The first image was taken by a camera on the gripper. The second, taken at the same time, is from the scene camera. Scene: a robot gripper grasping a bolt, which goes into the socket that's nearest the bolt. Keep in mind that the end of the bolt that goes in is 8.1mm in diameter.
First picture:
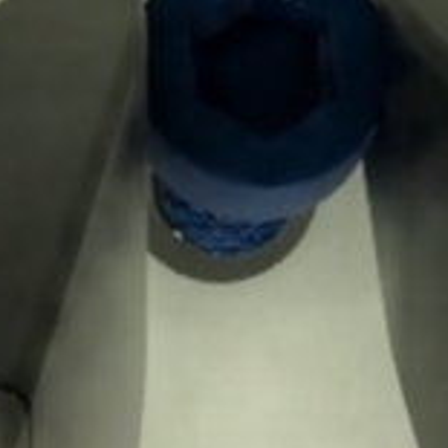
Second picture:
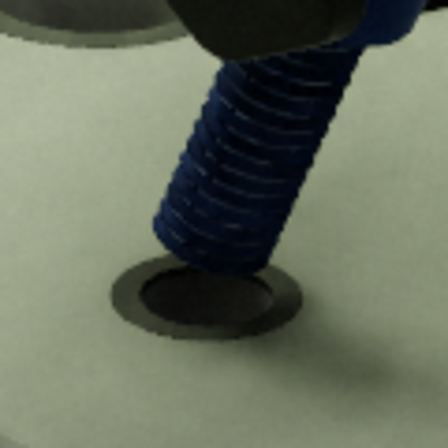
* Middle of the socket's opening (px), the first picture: (221, 178)
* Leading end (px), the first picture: (225, 188)
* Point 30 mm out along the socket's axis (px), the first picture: (360, 237)
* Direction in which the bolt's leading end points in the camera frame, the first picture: [0.01, 0.41, 0.91]
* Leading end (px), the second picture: (209, 243)
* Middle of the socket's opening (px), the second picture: (206, 295)
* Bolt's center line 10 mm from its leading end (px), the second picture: (263, 121)
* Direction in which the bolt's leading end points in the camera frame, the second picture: [-0.37, 0.76, 0.54]
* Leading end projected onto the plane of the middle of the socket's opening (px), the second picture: (208, 291)
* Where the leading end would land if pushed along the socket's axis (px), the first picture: (212, 182)

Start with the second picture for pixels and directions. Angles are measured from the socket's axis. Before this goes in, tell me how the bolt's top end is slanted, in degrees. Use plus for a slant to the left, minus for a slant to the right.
-20°

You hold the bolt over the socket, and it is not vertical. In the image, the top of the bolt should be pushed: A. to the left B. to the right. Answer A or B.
A

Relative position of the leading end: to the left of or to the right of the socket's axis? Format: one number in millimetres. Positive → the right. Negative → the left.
0.1

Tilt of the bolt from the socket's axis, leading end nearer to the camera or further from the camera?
Further

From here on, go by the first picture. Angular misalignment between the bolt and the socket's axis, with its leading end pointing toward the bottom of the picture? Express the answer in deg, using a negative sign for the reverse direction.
18

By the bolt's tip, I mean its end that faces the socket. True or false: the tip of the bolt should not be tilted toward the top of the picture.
False
